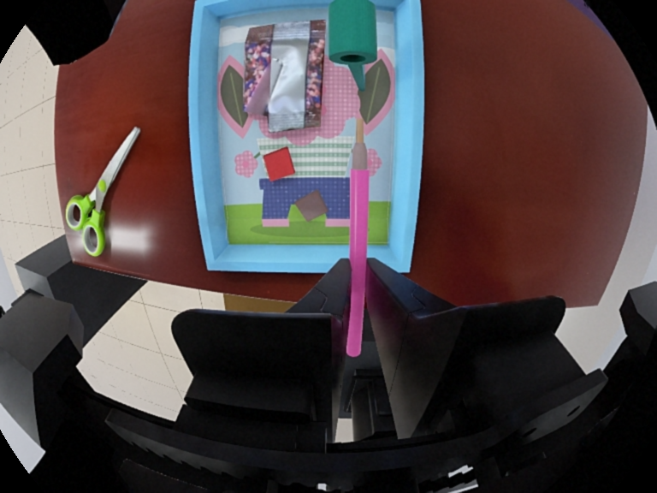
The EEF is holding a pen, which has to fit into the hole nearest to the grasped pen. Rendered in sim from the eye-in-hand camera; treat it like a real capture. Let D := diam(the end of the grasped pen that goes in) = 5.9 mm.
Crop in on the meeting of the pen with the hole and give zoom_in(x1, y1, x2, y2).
zoom_in(290, 30, 480, 220)
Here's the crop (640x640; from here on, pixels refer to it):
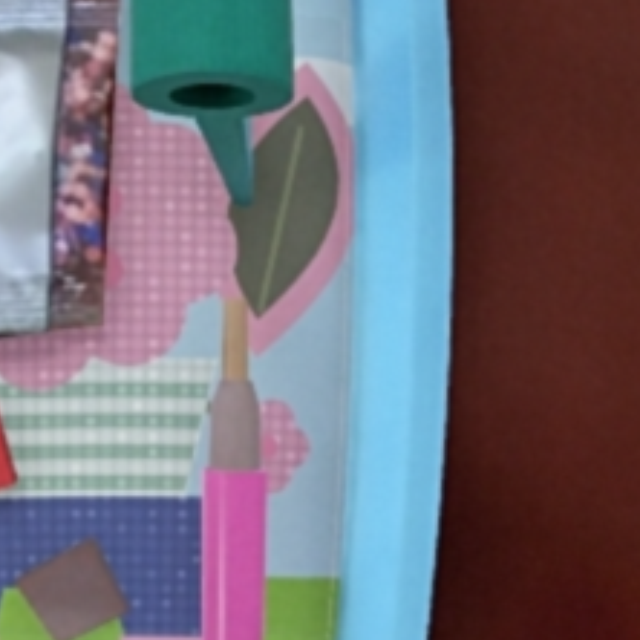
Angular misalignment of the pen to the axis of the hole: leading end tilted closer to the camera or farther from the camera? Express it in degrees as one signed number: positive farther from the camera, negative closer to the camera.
1
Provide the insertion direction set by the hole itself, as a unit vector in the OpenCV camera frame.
[0.00, -0.92, -0.39]
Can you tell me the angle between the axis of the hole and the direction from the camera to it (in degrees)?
72
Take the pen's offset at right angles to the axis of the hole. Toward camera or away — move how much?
3 mm toward the camera.
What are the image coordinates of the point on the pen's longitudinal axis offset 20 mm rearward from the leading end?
(234, 478)
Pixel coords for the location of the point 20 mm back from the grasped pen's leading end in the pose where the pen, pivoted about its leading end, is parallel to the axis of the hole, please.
(232, 477)
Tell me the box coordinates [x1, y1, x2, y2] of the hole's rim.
[168, 83, 256, 108]
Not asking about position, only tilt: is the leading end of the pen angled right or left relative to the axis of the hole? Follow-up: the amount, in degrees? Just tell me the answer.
1° left
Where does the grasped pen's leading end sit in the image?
(234, 299)
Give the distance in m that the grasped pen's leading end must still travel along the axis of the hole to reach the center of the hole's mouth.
0.023 m
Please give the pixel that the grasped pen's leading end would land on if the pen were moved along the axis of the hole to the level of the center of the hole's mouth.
(234, 103)
